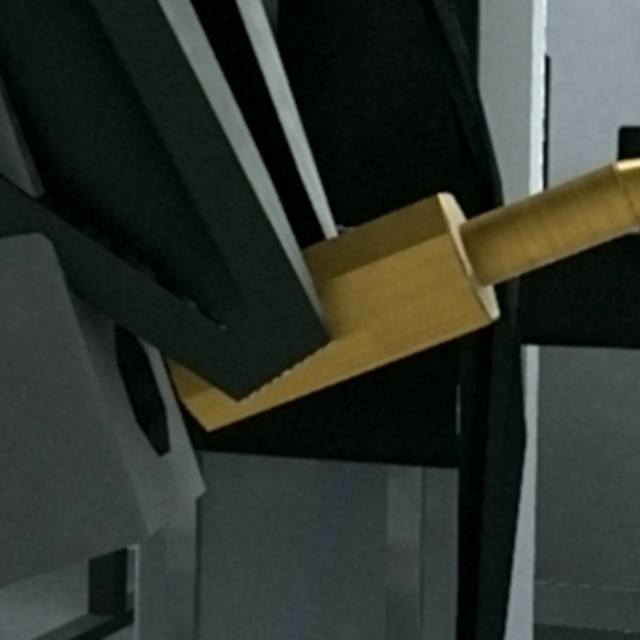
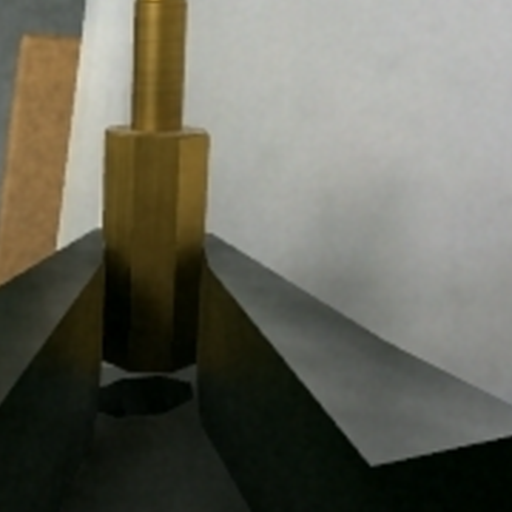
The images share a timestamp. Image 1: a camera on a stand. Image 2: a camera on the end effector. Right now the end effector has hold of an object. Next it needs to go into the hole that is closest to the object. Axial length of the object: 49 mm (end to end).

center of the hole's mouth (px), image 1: (142,387)
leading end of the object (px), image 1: (189,367)
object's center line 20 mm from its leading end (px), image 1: (388,288)
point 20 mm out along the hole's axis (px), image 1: (344,319)
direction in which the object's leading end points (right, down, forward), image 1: [-0.90, 0.36, 0.26]
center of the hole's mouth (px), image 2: (140,395)
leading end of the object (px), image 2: (149,355)
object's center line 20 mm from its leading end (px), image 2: (154,196)
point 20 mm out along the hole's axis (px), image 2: (123,239)
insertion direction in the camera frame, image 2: [0.11, 0.98, 0.17]
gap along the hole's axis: 5.2 mm
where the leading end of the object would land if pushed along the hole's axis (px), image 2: (153,395)
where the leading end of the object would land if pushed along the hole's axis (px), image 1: (137,385)
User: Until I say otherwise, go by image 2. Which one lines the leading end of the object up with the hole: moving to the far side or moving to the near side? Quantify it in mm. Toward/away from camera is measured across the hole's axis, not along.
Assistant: 0.5 mm to the far side
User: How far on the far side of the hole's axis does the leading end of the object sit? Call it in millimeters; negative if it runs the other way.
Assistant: -0.5
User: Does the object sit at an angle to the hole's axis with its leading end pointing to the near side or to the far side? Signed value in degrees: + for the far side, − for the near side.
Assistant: 3
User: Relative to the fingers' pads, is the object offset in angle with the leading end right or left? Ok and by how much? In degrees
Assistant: 0°
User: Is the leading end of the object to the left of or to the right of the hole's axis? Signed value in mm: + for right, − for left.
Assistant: 1.6
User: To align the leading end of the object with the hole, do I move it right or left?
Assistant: left
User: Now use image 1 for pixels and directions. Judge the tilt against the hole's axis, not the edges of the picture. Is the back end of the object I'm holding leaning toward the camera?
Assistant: Yes.
